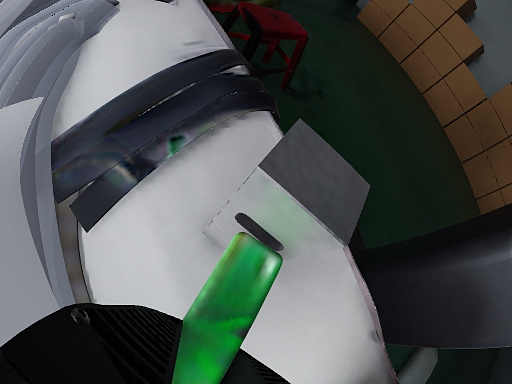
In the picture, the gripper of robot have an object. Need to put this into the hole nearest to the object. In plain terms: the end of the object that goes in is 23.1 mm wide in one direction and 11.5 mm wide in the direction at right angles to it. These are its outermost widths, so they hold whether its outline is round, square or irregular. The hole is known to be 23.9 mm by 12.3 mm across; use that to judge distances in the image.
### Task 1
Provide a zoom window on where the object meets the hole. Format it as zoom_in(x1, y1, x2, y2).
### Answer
zoom_in(140, 134, 390, 384)
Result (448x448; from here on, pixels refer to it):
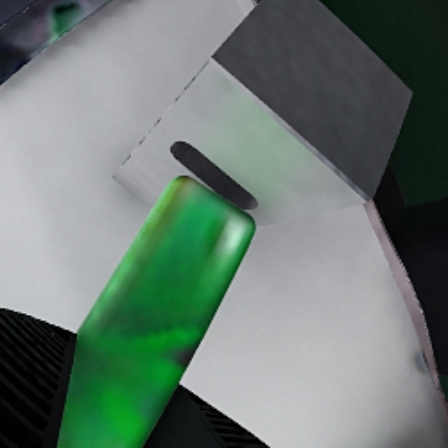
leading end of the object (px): x=216, y=198
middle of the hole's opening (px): x=213, y=177
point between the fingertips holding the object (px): x=93, y=408
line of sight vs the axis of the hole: 67°
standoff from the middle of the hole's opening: 2.2 mm
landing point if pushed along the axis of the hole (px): x=221, y=191
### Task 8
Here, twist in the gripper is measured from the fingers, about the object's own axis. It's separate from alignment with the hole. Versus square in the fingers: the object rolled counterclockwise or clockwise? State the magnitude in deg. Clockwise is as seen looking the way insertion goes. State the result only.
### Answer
7° counterclockwise
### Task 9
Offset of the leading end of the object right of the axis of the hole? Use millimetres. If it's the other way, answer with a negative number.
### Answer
+3.4
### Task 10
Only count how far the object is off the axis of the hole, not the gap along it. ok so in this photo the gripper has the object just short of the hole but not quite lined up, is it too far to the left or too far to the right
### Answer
too far to the right
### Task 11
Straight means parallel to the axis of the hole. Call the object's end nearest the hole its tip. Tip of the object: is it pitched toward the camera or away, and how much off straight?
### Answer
Away, 3°
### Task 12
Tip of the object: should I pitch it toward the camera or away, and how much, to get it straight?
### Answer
Toward, 3°
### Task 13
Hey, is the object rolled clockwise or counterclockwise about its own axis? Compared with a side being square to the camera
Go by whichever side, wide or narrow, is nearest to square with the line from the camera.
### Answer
clockwise
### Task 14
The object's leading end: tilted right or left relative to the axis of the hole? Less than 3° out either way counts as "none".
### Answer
left
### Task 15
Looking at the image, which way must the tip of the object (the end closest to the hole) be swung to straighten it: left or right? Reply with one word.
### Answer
right
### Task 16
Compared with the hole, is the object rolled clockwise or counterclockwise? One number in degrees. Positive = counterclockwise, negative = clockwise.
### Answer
+6
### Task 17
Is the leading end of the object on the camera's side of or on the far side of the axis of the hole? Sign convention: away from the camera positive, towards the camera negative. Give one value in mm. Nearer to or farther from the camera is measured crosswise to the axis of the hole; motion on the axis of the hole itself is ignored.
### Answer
+4.1
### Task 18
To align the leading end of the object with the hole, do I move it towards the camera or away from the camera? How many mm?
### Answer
4.1 mm towards
